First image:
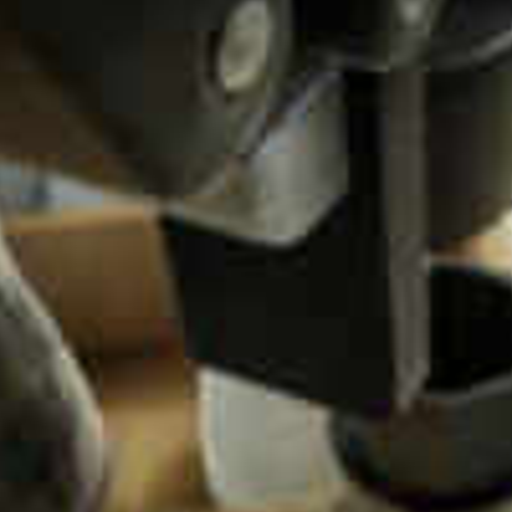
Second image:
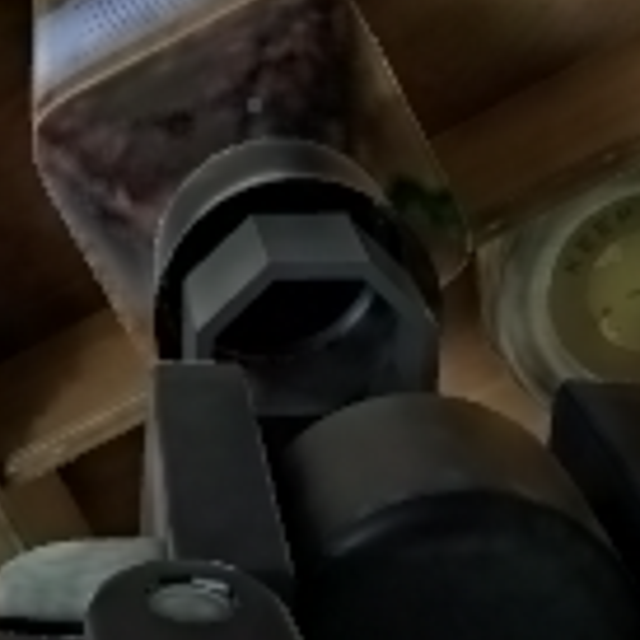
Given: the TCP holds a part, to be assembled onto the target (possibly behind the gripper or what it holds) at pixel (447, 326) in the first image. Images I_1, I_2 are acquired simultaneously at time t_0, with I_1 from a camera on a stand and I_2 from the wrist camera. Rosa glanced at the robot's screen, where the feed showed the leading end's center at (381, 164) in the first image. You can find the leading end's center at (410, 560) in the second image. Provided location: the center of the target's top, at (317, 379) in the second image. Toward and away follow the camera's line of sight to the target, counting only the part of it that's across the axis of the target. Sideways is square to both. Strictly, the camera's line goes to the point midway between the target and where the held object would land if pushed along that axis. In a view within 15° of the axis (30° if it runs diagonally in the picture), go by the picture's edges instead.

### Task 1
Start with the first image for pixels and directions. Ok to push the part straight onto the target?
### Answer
Not yet. Move the part 7 mm to the right and 2 mm further from the camera. Then guide it straight on.
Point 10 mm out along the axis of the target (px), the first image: (449, 255)
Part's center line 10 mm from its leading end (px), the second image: (436, 627)
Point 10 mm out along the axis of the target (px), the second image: (333, 425)
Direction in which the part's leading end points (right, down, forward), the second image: [-0.04, -0.22, 0.97]
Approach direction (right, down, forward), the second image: [-0.04, -0.21, 0.98]
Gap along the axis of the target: 23 mm
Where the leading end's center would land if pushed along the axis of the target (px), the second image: (363, 439)
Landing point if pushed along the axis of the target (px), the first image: (383, 338)
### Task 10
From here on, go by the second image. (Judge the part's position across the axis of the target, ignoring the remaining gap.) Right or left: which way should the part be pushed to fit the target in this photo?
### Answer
It should be pushed to the left.
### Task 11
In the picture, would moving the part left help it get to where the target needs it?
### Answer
Yes
